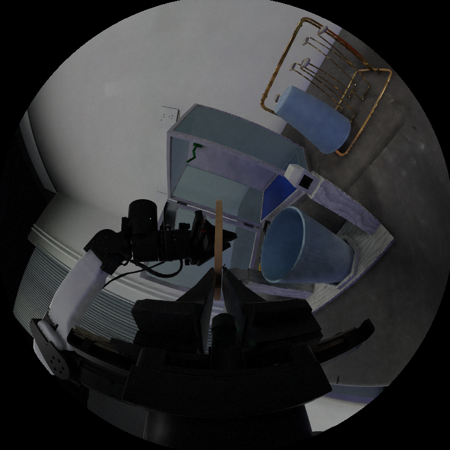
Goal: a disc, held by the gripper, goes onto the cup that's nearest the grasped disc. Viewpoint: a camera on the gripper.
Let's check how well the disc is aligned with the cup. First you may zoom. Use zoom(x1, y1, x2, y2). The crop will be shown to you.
zoom(160, 180, 330, 350)
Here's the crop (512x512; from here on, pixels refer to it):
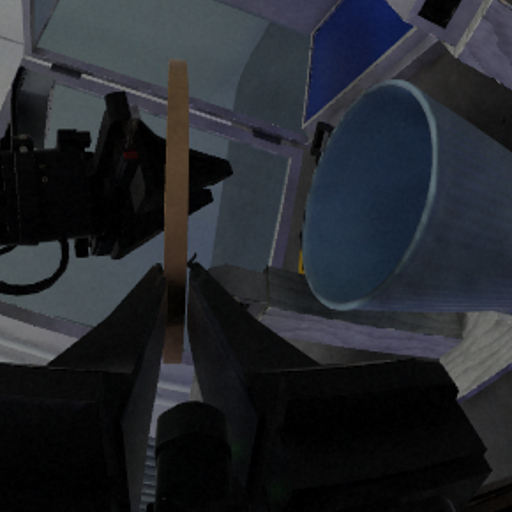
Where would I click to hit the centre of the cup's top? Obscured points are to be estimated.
(357, 191)
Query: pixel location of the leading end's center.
(181, 211)
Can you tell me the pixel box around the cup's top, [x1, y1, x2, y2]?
[300, 78, 437, 309]
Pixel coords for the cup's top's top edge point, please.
(385, 78)
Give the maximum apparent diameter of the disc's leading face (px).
304
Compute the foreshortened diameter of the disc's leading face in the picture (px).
12
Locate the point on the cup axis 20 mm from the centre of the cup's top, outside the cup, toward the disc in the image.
(307, 175)
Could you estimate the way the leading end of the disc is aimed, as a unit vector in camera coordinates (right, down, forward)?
[1.00, 0.03, 0.06]
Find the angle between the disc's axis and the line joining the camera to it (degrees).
88
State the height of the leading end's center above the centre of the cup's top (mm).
51.6
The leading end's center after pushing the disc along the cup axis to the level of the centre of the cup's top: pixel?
(303, 245)
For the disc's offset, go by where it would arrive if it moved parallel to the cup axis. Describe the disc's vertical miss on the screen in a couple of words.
Too far down
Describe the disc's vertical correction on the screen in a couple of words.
Move it up
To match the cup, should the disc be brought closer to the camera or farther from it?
Closer
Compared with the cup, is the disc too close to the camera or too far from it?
Too far
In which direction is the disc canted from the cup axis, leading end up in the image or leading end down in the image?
Up
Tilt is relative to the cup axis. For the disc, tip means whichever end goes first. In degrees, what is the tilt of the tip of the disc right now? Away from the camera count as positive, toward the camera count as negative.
-7°
